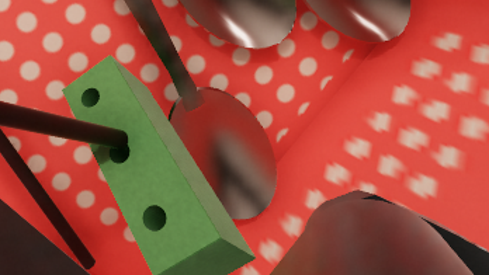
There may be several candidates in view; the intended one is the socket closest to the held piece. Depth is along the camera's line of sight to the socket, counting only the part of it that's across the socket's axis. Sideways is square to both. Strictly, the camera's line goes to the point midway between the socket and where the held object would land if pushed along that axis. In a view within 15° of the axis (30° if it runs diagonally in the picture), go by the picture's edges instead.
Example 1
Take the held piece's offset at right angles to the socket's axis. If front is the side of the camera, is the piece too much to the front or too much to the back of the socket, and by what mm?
Too much to the back, 1 mm.
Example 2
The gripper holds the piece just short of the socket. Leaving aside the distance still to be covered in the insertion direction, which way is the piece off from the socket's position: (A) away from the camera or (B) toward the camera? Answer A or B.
A
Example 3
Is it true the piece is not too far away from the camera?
No
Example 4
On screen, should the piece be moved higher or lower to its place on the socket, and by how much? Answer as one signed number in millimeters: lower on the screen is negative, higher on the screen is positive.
-3 mm
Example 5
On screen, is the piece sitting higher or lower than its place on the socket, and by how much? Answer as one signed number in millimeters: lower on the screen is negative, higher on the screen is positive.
+3 mm
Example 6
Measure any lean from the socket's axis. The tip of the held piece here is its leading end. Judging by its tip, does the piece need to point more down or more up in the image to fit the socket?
down
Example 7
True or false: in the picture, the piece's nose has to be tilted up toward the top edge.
False
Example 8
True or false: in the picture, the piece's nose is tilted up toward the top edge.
True
